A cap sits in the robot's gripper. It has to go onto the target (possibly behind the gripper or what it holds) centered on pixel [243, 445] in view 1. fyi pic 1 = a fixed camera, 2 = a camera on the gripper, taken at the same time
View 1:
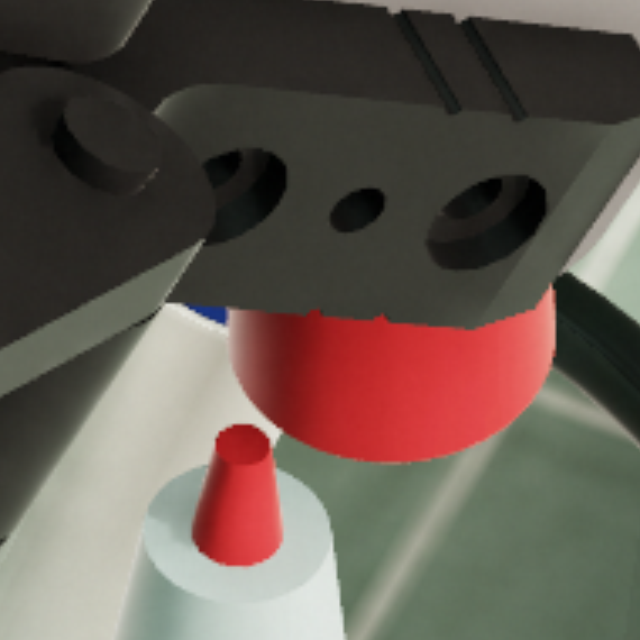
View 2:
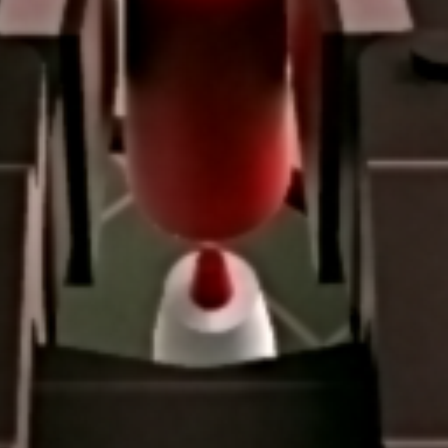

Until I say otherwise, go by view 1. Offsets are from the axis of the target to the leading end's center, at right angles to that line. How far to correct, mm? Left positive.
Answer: 7.3 mm
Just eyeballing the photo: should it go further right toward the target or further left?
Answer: It should go further left.
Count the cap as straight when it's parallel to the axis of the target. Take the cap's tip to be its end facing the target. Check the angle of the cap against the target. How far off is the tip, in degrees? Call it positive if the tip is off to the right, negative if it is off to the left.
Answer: +3°
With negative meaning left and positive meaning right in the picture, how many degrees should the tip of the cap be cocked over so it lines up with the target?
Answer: -3°
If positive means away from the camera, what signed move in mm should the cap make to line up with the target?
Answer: -3.7 mm
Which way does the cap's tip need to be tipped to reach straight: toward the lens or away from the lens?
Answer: Toward the lens, by 2°.
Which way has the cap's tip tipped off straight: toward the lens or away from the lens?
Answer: Away from the lens, by 2°.
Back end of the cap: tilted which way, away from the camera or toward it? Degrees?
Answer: Toward the camera, 2°
